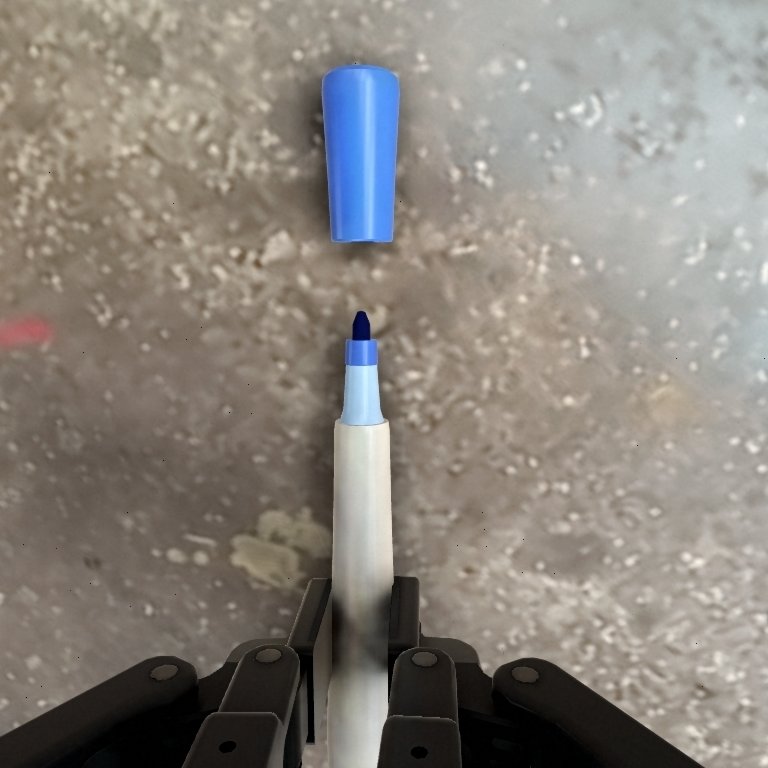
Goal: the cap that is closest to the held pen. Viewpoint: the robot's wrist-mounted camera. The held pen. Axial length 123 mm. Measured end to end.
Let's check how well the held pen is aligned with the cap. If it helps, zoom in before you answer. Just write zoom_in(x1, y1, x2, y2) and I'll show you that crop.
zoom_in(230, 170, 470, 410)
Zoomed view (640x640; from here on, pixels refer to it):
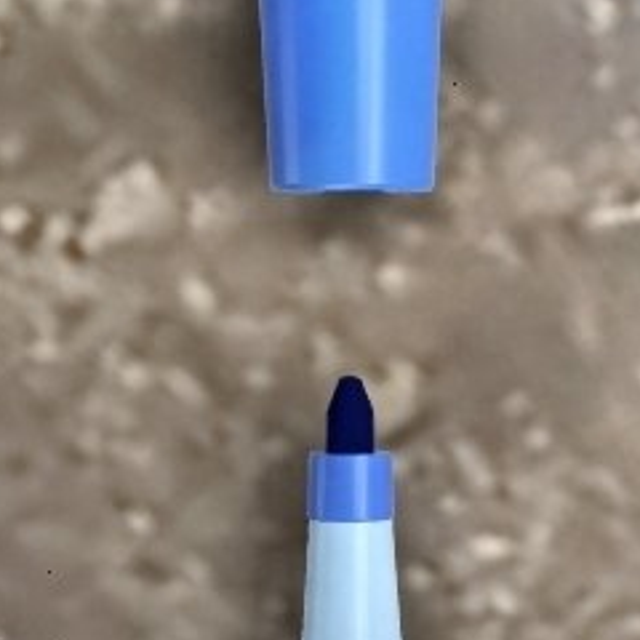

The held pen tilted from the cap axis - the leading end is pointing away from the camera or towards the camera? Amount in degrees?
away, 5°
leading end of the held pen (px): (349, 374)
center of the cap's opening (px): (352, 191)
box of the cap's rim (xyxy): [290, 190, 414, 192]
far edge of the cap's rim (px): (352, 192)
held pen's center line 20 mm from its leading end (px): (351, 591)
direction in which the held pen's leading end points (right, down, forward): [0.00, -0.99, -0.13]
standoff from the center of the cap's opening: 16 mm
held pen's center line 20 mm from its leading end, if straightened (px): (352, 587)
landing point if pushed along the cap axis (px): (348, 191)
